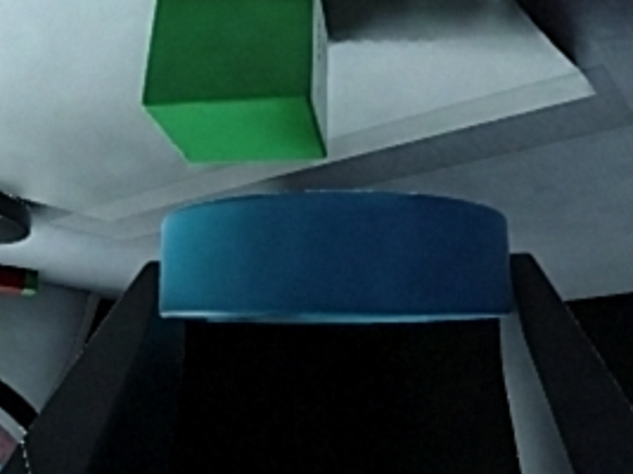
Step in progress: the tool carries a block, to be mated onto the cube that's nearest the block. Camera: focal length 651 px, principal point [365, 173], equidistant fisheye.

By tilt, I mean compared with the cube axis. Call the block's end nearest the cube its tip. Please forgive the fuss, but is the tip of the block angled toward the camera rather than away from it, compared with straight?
Yes
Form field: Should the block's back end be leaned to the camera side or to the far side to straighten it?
The back end should be leaned 5° to the camera side.
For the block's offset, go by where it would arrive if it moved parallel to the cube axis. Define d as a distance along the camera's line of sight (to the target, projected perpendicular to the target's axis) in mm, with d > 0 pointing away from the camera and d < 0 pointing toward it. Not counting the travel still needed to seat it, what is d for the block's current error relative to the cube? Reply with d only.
-6.4
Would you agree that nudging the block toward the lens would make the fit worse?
Yes
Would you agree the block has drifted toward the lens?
Yes
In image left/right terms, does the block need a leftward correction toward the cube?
Yes
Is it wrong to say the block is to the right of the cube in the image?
No
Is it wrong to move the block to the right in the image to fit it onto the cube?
Yes
